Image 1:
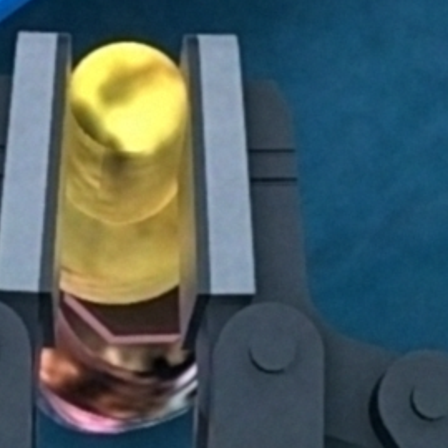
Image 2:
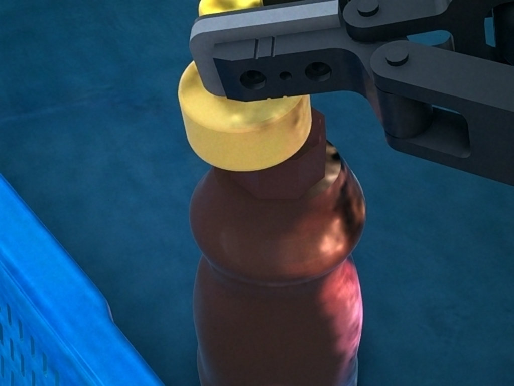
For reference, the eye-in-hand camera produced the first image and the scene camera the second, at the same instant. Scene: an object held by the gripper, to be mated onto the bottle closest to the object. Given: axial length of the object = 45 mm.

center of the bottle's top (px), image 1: (145, 256)
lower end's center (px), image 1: (115, 202)
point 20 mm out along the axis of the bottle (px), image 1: (156, 234)
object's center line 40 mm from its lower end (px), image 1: (126, 111)
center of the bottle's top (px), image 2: (278, 129)
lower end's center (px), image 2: (249, 128)
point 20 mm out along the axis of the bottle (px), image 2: (278, 77)
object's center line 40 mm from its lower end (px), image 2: (232, 17)
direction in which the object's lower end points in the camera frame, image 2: [0.10, 0.65, 0.75]
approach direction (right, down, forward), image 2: [0.01, 0.67, 0.74]
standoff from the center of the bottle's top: 6 mm
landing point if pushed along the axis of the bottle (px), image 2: (249, 142)
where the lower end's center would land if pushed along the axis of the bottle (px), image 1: (113, 209)
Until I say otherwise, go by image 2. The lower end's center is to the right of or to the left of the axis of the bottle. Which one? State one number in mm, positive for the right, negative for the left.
-8
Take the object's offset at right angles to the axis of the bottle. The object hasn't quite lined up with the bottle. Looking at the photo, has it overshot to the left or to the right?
It has overshot to the left.
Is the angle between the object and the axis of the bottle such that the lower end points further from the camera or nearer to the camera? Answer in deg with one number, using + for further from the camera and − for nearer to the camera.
1
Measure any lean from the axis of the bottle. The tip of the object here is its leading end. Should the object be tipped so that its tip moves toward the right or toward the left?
Its tip should move toward the left.
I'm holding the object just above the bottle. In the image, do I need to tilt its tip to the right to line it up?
No
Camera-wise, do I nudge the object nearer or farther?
farther
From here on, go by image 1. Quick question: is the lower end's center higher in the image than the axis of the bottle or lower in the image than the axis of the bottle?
higher
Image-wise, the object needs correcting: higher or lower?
Lower
